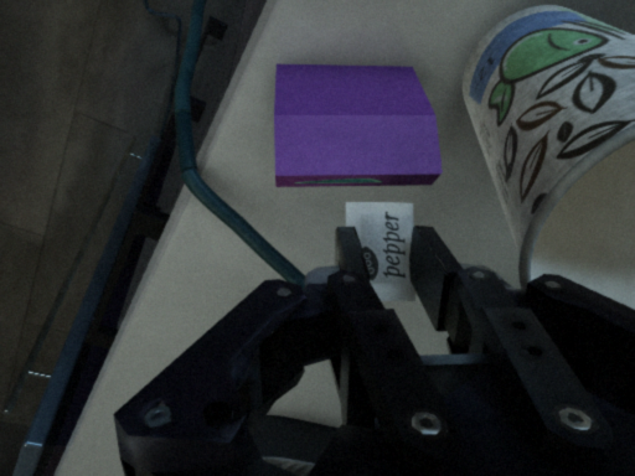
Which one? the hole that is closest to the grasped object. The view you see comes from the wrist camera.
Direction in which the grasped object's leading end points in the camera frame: [0.00, -0.99, 0.14]

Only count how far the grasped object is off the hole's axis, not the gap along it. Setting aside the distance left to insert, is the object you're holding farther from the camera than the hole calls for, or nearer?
Farther

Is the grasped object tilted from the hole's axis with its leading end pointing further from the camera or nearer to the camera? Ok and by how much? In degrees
Nearer, 6.3 deg

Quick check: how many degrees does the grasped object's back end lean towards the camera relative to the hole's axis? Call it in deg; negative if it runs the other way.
-6.3
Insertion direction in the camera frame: [-0.04, -0.97, 0.26]

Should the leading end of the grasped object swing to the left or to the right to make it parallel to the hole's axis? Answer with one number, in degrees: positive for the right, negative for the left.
-3.0

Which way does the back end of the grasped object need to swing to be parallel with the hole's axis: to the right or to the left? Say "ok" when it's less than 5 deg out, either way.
ok
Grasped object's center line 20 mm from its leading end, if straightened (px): x=383, y=252
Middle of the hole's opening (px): x=339, y=180
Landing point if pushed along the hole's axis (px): x=378, y=187
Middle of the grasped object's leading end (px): x=379, y=202
